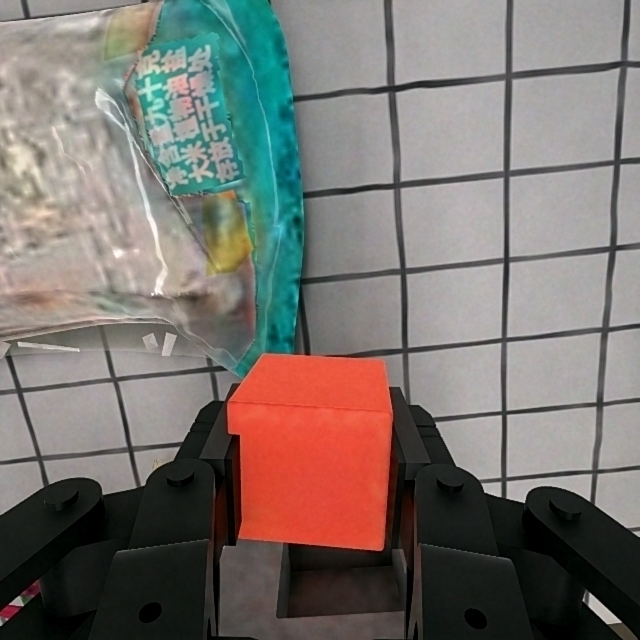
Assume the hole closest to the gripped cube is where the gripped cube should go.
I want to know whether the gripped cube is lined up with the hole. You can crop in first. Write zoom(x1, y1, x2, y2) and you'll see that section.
zoom(130, 250, 520, 640)
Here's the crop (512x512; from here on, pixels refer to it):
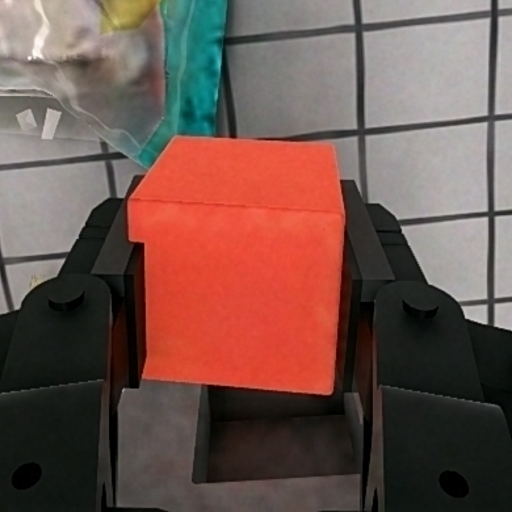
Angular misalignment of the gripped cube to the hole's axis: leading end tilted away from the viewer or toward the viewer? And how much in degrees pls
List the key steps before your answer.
If it were straight, the gripped cube would be seen about 53° from end-on
It's seen about 54° from end-on
Its tail end leans 54 - 53 = 1° away from the viewer, so its leading end points toward the viewer
Final answer: 1 degree toward
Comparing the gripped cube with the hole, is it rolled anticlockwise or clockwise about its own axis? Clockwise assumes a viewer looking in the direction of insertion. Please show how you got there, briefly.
Across its leading end, its midline runs from [156, 319] to [329, 333]
Matched to the hole, that would run from [154, 324] to [328, 327]
So it's rolled about 6° clockwise
Final answer: Clockwise
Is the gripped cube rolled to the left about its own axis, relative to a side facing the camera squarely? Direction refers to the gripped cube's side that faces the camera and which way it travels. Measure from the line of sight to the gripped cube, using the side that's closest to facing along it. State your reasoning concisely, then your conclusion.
Across its leading end, its midline runs from [156, 319] to [329, 333]
Square to the camera, that would run from [154, 324] to [328, 328]
So it's rolled about 5° to the left
Final answer: Yes
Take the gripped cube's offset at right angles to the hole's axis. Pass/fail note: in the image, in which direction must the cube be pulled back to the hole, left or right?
Right
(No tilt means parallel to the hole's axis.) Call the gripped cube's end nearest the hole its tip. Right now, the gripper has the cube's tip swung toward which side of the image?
Left
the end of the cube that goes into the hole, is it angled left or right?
left
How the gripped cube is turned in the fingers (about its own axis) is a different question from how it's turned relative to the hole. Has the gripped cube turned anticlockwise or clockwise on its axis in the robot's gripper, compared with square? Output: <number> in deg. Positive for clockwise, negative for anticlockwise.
+6
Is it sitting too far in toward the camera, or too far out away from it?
Too far in toward the camera
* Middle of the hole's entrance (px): [276, 408]
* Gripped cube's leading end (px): [241, 326]
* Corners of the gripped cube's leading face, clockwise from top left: [174, 274], [325, 285], [333, 398], [131, 379]
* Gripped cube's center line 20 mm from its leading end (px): [243, 237]
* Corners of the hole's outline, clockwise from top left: [203, 359], [343, 350], [372, 473], [191, 484]
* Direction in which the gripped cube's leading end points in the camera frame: [-0.02, 0.97, 0.23]
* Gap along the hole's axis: 31.1 mm
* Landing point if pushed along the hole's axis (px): [251, 448]
